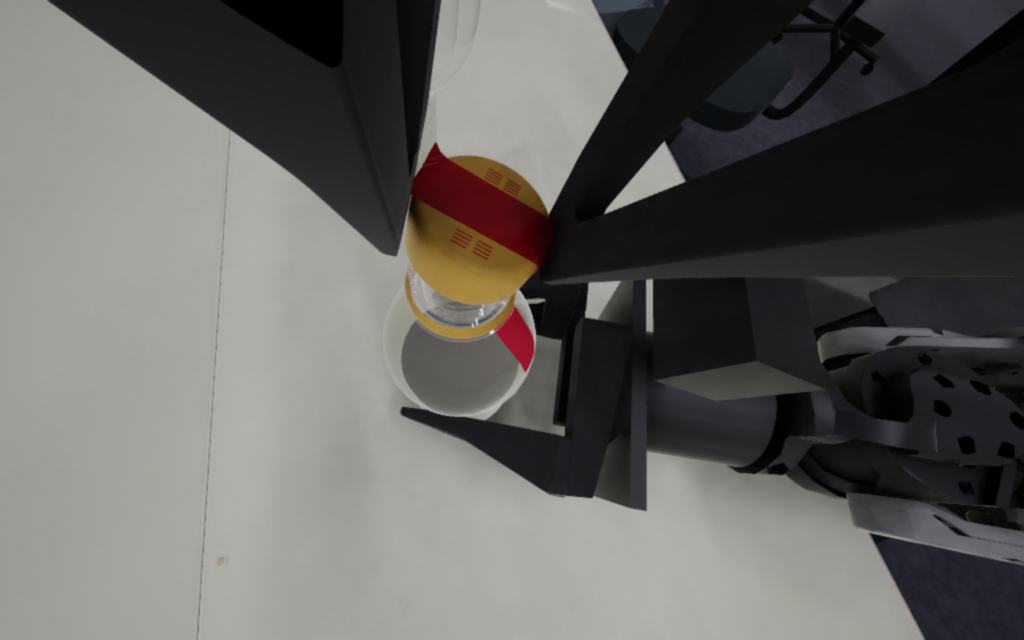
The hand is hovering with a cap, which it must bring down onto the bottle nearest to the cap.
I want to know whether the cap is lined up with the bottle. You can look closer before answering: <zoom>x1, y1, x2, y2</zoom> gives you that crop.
<zoom>350, 160, 540, 350</zoom>
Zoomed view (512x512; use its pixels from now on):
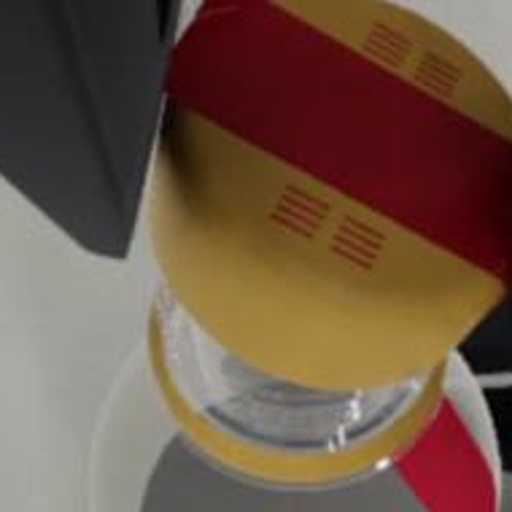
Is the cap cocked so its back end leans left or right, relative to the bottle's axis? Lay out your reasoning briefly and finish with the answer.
Leading end at (328, 229)
10 mm back along its center line: (362, 162)
If it were straight, that would be at (333, 152)
The difference has a component of 28.9 px right
At about 13.27 px/mm, that's 28.9 / 13.27 = 2.2 mm
Its back end leans asin(2.2 / 10) = 13° that way, so its leading end points left
Final answer: Right
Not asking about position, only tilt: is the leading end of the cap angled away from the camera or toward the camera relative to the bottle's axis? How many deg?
2° away
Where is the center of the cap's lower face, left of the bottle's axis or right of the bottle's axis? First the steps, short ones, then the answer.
Leading end at (328, 229), bottle at (302, 264)
Gap along the axis ≈ 5.5 mm
Pushed straight on, it lands at (326, 265)
Its miss has a component of 23.9 px right
Scale that way ≈ 11.08 px/mm
Offset = 23.9 / 11.08 = 2.2 mm
Final answer: Right
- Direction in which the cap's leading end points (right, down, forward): [-0.36, 0.32, 0.88]
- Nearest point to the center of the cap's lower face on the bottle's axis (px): (303, 229)
